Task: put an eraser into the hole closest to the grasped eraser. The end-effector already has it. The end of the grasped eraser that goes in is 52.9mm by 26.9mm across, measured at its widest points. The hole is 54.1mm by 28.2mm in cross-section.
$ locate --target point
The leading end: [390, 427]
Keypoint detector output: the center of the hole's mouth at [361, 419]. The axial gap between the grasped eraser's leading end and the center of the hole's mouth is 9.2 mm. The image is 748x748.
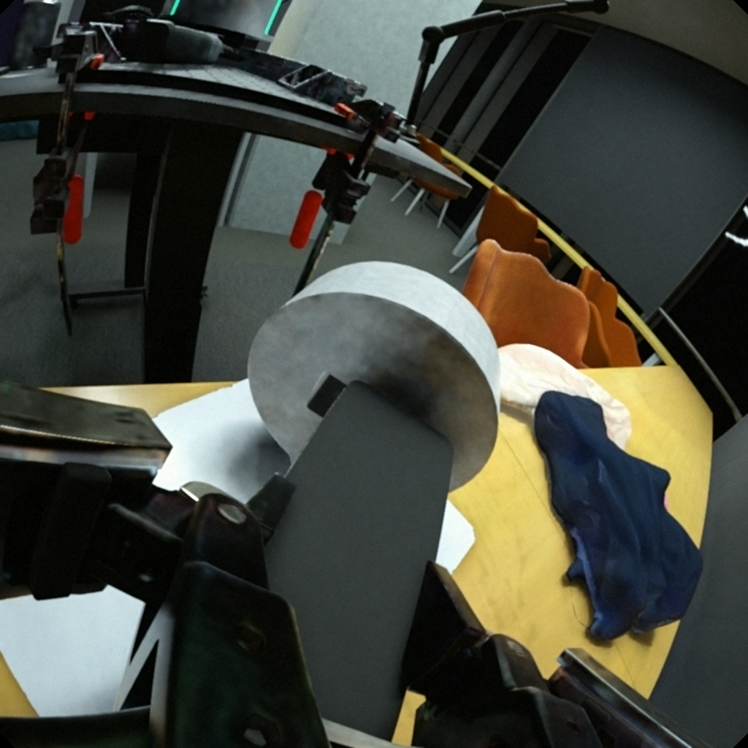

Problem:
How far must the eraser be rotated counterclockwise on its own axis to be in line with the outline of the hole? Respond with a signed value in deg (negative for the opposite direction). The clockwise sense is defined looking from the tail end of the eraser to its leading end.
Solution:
1

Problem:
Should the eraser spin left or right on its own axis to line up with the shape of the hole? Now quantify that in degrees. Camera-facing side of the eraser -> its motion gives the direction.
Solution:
Left, 1°

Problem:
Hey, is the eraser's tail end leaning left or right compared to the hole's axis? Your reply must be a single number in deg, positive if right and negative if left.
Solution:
0

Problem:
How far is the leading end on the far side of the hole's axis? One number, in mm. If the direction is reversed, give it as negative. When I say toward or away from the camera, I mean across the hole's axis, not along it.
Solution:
-13

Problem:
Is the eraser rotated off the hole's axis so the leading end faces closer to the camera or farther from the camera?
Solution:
Farther

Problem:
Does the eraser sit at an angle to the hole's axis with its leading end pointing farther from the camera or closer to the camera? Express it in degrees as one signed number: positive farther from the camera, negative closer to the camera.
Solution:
7

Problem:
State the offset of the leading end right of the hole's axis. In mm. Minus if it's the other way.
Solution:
14

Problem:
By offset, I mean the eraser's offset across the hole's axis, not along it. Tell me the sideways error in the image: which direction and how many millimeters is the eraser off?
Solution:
Right, 14 mm

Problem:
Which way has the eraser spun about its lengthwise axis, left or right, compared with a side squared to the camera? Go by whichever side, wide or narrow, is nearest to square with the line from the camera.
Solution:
Right

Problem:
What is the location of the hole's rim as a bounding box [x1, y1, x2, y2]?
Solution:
[303, 369, 423, 462]

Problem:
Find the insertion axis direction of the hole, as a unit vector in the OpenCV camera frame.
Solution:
[0.31, -0.55, 0.77]

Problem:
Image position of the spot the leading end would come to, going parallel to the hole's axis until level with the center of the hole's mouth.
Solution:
[396, 414]
